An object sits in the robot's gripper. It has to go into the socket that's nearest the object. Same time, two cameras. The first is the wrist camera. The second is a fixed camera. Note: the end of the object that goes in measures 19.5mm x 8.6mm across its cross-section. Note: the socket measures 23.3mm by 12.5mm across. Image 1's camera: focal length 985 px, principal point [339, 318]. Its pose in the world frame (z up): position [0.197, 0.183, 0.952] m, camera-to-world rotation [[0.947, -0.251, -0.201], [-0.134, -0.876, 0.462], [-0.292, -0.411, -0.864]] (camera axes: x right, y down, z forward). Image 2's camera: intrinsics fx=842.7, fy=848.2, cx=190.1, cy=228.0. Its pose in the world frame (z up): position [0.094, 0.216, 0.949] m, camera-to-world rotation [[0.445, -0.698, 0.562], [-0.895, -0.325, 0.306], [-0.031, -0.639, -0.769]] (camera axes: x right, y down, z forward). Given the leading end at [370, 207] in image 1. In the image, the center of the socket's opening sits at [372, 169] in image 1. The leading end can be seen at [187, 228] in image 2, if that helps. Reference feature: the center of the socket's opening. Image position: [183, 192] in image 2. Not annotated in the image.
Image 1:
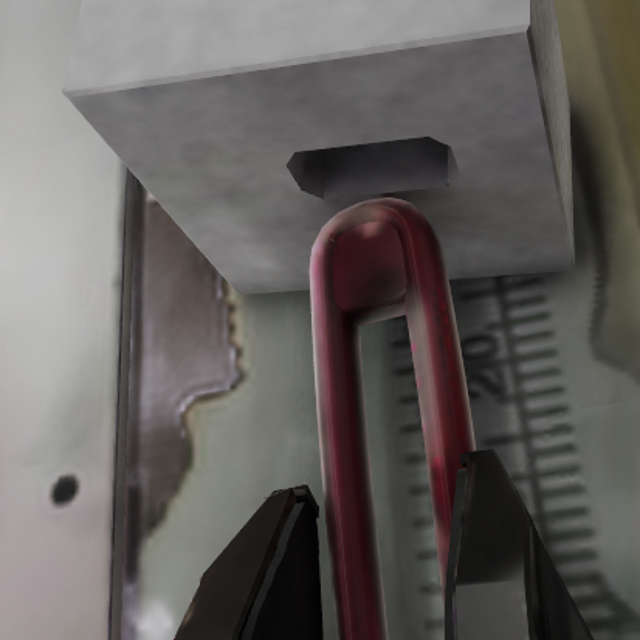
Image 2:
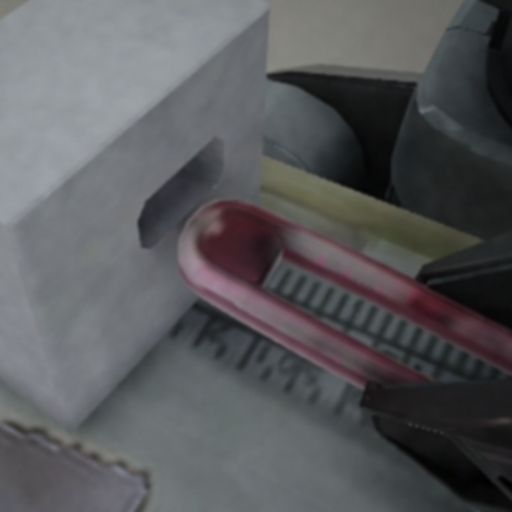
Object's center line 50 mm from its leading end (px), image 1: [407, 562]
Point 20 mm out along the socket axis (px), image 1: [364, 299]
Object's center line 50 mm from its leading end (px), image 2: [455, 368]
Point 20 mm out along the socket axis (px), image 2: [278, 248]
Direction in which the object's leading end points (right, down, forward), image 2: [-0.85, -0.44, 0.28]
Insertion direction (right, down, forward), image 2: [-0.78, -0.46, 0.42]
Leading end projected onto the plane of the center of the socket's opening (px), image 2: [177, 222]
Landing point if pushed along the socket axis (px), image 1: [371, 193]

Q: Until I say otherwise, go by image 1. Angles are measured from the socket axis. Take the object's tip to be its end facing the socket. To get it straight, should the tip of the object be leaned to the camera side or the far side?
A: Lean it 3° to the far side.

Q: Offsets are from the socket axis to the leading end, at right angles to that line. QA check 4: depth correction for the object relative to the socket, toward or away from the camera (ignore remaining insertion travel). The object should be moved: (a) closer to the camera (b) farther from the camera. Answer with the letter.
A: a

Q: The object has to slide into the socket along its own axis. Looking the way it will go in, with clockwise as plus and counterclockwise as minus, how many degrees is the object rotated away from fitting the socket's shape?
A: -7°

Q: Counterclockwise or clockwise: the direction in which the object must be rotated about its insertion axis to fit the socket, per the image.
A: clockwise

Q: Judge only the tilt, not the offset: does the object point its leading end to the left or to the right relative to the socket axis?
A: Left

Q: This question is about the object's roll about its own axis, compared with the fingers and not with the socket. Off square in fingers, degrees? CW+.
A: -6°

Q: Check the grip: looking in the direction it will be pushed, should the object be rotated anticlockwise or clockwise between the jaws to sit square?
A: It should be rotated clockwise between the jaws.
